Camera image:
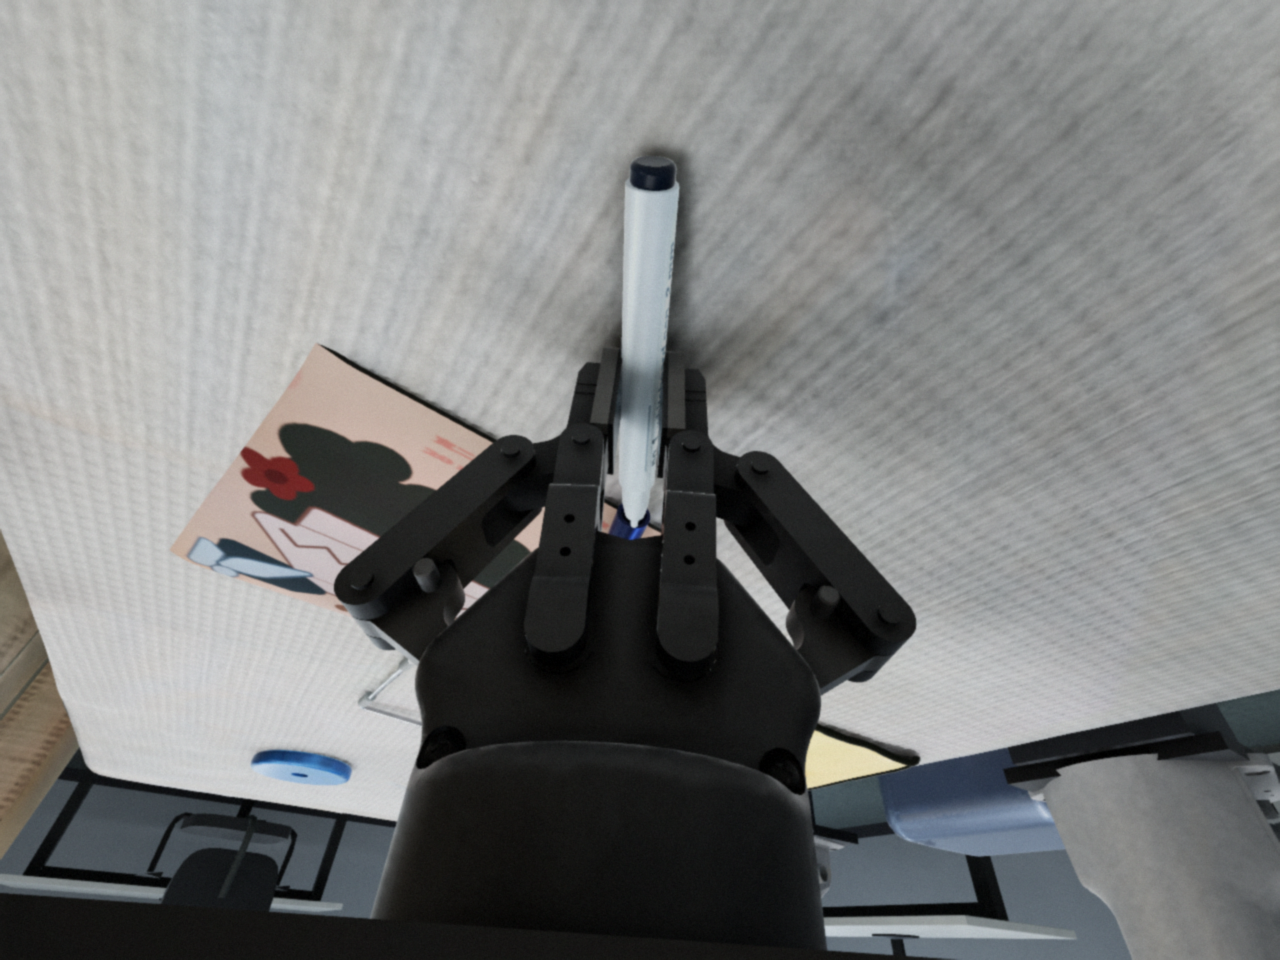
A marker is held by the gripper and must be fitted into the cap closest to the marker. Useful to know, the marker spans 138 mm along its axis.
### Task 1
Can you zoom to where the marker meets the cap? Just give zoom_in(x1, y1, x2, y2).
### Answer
zoom_in(560, 450, 690, 580)
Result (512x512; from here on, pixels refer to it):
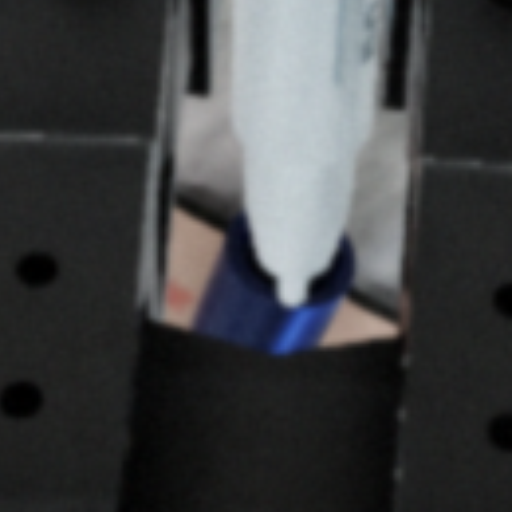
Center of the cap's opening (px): (291, 251)
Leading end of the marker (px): (292, 295)
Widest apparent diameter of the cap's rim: 106 px
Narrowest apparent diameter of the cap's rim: 81 px
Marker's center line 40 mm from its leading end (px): (307, 15)
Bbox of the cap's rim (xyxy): [240, 208, 342, 295]
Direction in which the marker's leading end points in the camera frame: [-0.04, 0.71, 0.71]
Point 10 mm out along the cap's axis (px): (316, 195)
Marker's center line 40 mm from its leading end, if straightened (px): (406, 49)
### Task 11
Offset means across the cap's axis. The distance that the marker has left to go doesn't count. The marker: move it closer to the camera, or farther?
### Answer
Farther
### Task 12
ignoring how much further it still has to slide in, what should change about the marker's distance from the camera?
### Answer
make it farther
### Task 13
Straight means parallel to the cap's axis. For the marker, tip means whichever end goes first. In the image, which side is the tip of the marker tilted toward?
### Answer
Right
